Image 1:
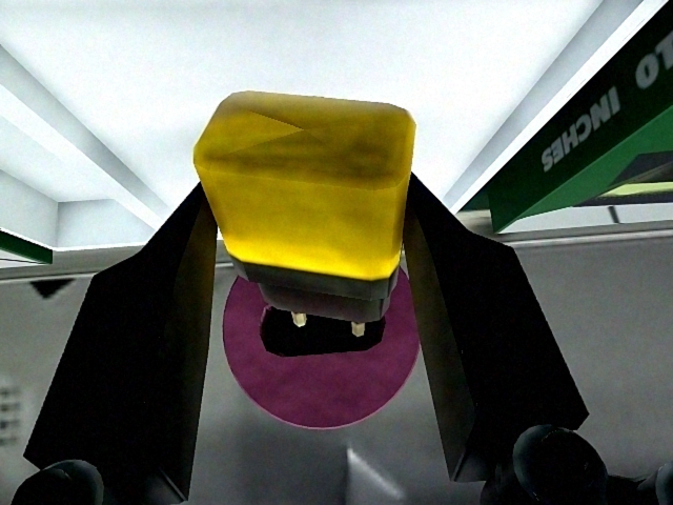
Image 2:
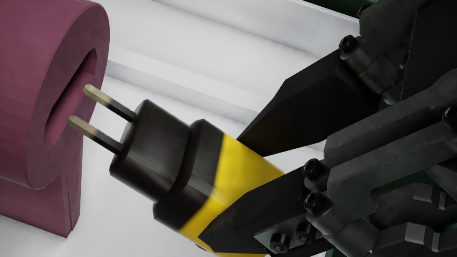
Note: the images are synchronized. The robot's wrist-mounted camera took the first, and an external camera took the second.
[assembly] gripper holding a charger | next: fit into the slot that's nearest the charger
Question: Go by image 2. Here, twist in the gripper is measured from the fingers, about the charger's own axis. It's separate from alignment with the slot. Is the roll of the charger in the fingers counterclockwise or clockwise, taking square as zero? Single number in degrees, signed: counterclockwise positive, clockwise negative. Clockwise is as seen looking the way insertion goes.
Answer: -16
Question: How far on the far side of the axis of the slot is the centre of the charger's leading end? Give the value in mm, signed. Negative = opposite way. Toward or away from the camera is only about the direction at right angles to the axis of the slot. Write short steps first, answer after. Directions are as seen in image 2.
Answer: Leading end at [76, 101], slot at [71, 97]
Gap along the axis ≈ 2.6 mm
Pushed straight in, it lands at [68, 99]
Its miss has a component of 2.3 px closer to the camera
Scale that way ≈ 0.94 px/mm
Offset = 2.3 / 0.94 = 2.4 mm
Answer: -2.4
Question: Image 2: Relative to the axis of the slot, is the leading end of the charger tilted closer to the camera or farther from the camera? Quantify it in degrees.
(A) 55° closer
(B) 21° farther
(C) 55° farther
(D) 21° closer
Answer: D
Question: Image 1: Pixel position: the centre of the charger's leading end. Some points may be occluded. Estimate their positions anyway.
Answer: [329, 328]
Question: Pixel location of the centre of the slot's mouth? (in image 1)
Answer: [322, 324]
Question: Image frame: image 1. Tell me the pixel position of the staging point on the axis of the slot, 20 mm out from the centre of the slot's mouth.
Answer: [321, 320]
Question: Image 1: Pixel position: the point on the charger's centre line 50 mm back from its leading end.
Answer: [316, 223]
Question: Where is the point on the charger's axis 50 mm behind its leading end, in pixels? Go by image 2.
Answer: [205, 183]
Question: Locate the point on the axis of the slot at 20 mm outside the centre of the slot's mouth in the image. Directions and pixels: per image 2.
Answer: [130, 117]
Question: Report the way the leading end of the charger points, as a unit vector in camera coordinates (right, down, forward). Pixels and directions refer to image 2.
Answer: [-0.81, -0.53, -0.26]
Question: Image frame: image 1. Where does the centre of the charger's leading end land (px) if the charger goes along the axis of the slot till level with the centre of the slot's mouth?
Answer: [329, 328]
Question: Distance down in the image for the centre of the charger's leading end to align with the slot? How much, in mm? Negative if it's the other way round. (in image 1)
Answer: -1.3
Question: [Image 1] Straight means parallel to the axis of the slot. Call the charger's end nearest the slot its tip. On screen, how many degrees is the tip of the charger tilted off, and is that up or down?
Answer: 24°, down
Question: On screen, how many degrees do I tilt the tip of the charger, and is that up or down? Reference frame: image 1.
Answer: 24°, up
